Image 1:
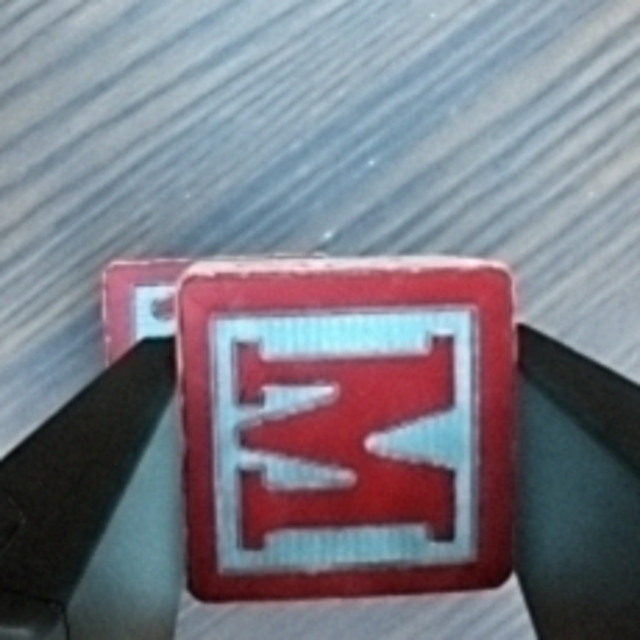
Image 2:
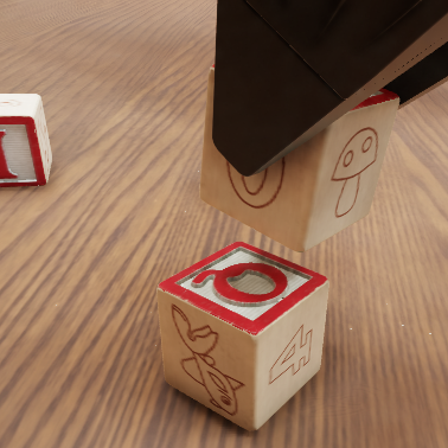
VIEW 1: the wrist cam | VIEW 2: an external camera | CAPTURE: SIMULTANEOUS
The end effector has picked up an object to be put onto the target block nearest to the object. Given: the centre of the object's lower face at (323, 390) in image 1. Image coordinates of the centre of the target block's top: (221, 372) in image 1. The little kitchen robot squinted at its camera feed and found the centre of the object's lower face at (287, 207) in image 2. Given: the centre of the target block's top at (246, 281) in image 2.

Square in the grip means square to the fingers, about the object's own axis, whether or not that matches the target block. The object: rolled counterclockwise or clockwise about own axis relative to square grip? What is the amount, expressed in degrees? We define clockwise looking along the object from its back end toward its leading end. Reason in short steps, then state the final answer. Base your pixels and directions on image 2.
Across its leading end, its midline runs from (239, 182) to (338, 233)
Square in the fingers, that would run from (239, 182) to (338, 233)
So it's rolled about 0°
Answer: 0 degrees
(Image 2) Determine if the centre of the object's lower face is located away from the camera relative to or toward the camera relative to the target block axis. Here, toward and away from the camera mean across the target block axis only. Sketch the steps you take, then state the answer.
Leading end at (287, 207), target block at (246, 281)
Gap along the axis ≈ 15.9 mm
Pushed straight on, it lands at (284, 264)
Its miss has a component of 18.2 px away from the camera
Scale that way ≈ 2.15 px/mm
Offset = 18.2 / 2.15 = 8.5 mm
Answer: away
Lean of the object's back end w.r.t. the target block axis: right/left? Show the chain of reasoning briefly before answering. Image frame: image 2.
Leading end at (287, 207)
10 mm back along its center line: (294, 168)
If it were straight, that would be at (289, 167)
The difference has a component of 4.8 px right
At about 4.39 px/mm, that's 4.8 / 4.39 = 1.1 mm
Its back end leans asin(1.1 / 10) = 6° that way, so its leading end points left
Answer: right
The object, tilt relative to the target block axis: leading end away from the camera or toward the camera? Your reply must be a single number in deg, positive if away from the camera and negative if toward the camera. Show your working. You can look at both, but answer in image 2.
If it were straight, the object would be seen about 65° from end-on
It's seen about 63° from end-on
Its back end leans 65 - 63 = 2° toward the camera, so its leading end points away from the camera
Answer: 2
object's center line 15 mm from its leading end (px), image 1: (335, 411)
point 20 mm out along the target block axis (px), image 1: (212, 376)
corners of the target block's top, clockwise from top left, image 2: (152, 285), (238, 238), (332, 277), (255, 336)
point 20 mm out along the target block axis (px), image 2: (246, 204)
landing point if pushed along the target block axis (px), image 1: (317, 386)
